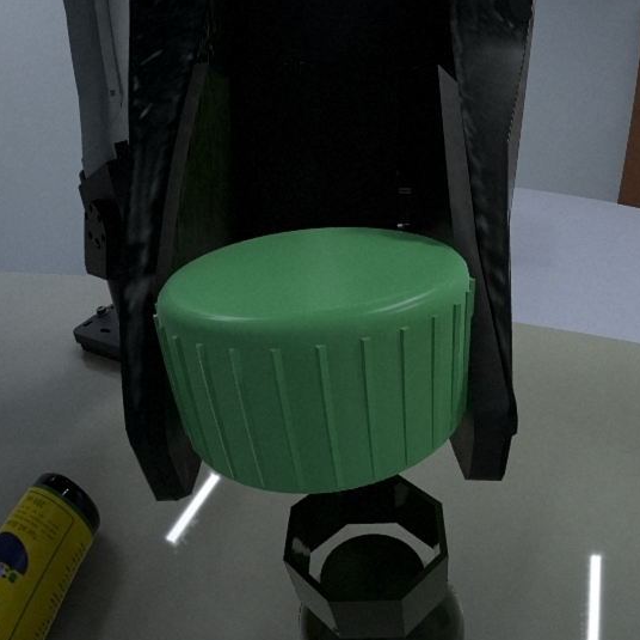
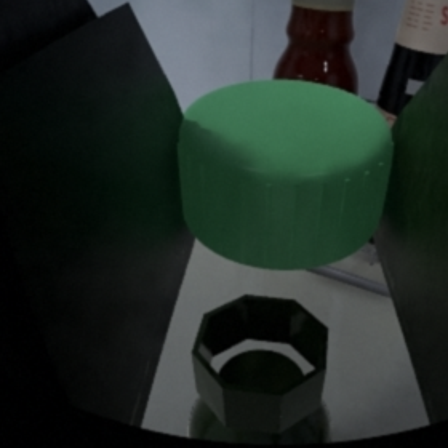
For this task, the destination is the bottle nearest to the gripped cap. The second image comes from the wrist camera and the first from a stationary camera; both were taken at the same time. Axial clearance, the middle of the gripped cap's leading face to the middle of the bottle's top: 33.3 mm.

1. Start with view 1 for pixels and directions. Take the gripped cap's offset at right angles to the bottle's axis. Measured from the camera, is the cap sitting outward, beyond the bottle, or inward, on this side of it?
Inward
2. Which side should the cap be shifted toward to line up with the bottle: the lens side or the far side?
the far side
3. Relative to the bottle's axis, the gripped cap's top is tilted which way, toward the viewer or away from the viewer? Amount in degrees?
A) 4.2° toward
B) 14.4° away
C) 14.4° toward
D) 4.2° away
D
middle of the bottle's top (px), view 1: [364, 531]
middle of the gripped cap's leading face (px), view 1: [324, 396]
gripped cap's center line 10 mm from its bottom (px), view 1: [316, 324]
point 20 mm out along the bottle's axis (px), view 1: [353, 451]
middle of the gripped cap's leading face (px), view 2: [281, 203]
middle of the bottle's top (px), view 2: [262, 340]
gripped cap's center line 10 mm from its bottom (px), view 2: [283, 156]
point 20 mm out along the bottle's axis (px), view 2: [264, 270]
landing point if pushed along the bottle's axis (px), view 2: [275, 329]
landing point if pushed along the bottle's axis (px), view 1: [350, 548]
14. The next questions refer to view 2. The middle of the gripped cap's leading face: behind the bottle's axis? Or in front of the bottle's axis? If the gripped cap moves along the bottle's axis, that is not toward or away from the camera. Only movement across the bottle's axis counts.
behind
